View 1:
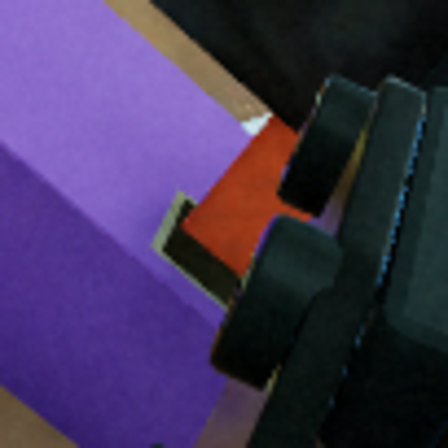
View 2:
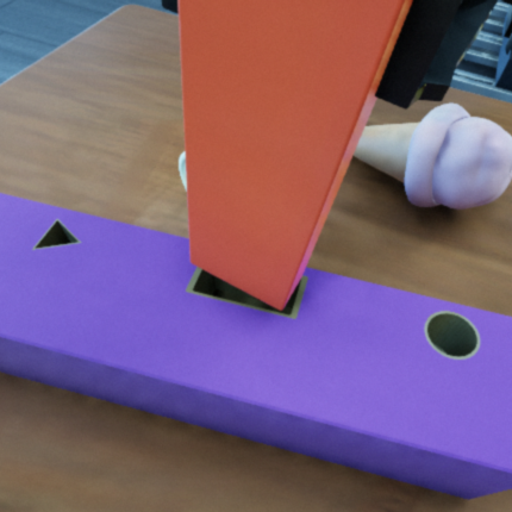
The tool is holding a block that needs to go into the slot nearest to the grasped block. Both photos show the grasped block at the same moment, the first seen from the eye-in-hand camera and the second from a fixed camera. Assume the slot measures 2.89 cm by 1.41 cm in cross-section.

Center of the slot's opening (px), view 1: (243, 283)
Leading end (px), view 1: (268, 267)
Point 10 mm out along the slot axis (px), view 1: (287, 249)
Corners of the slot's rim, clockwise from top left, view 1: (186, 197), (319, 312), (303, 371), (161, 251)
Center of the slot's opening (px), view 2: (248, 283)
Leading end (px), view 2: (247, 270)
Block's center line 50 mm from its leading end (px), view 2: (281, 86)
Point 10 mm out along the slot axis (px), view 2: (247, 260)
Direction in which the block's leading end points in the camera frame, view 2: [-0.21, 0.41, 0.89]
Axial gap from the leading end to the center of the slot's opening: 5 mm
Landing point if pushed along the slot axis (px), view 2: (247, 282)
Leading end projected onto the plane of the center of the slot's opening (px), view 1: (244, 285)

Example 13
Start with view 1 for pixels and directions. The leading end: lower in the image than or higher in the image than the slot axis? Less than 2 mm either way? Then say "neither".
neither

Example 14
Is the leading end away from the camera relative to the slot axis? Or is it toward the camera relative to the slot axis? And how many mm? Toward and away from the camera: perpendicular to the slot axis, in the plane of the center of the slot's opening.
0 mm

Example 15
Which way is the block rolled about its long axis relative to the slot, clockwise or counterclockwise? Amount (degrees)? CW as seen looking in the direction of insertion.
Clockwise, 11°

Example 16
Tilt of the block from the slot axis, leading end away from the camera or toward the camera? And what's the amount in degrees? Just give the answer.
Away, 1°
